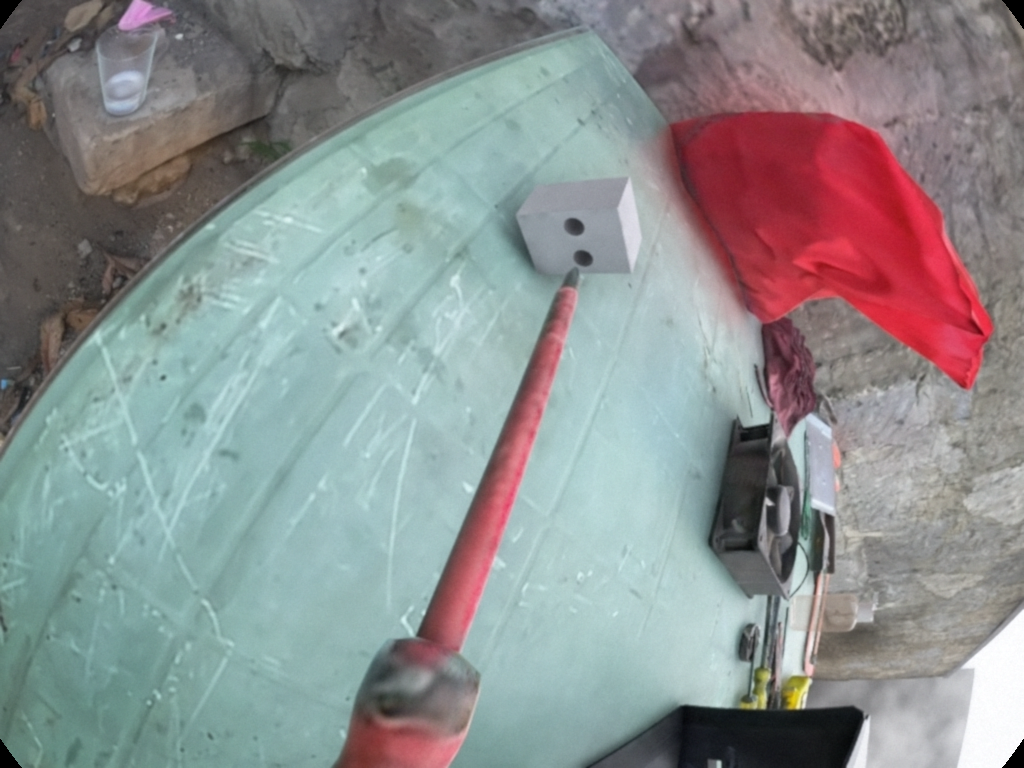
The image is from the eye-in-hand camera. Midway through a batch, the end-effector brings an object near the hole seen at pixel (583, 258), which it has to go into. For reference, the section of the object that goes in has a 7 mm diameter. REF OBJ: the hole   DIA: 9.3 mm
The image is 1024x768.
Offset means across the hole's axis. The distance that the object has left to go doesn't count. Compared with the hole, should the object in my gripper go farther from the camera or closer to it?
It should go farther from the camera.

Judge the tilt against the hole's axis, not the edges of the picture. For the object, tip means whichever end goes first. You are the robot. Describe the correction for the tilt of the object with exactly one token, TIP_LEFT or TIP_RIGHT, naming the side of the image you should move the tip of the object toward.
TIP_RIGHT

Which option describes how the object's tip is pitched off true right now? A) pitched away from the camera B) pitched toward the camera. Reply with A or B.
A
